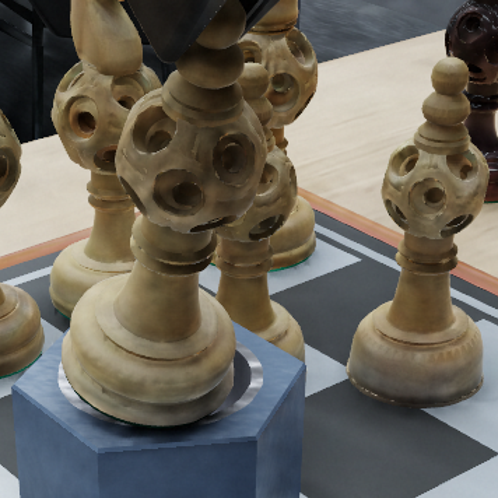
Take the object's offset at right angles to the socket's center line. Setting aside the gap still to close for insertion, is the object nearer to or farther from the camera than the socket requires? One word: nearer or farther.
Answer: nearer

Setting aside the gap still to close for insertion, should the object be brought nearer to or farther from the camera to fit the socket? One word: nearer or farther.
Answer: farther

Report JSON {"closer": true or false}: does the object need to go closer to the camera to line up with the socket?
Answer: {"closer": false}

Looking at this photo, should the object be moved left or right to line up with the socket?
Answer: It should be moved right.

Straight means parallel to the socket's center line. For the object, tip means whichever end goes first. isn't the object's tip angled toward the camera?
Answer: no

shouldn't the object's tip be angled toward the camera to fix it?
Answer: yes

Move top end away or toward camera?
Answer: away

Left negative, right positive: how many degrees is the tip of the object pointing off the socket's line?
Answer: -9°
